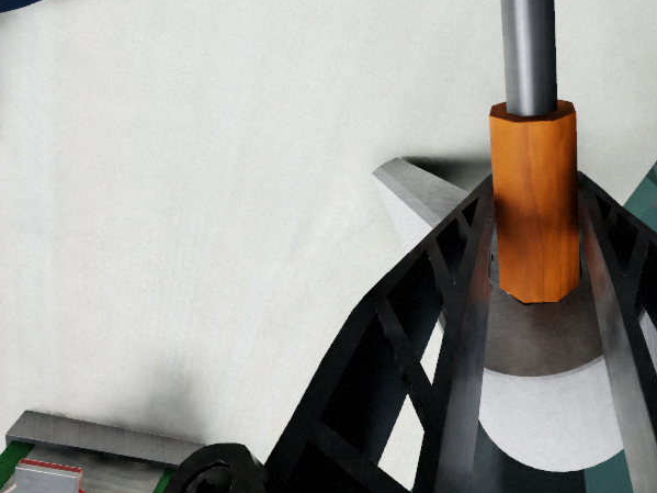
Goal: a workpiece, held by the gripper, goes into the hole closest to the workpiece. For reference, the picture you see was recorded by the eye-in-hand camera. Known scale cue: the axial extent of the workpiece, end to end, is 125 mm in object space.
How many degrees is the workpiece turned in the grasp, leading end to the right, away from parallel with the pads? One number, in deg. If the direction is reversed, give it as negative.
-0.4
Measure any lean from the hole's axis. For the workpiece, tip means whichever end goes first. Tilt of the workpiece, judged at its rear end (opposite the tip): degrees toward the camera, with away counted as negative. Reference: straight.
-14.0°
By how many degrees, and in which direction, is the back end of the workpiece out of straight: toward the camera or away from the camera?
14.0°, away from the camera
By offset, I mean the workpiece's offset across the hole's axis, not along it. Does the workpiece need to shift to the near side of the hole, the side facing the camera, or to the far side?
far
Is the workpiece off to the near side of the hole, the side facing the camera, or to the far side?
near
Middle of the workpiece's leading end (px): [539, 277]
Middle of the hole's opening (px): [540, 267]
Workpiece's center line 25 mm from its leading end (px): [535, 172]
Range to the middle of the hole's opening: 12.0 cm
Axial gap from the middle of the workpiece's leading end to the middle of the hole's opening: 4.6 mm
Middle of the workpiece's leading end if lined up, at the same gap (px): [537, 253]
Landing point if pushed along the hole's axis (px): [543, 290]
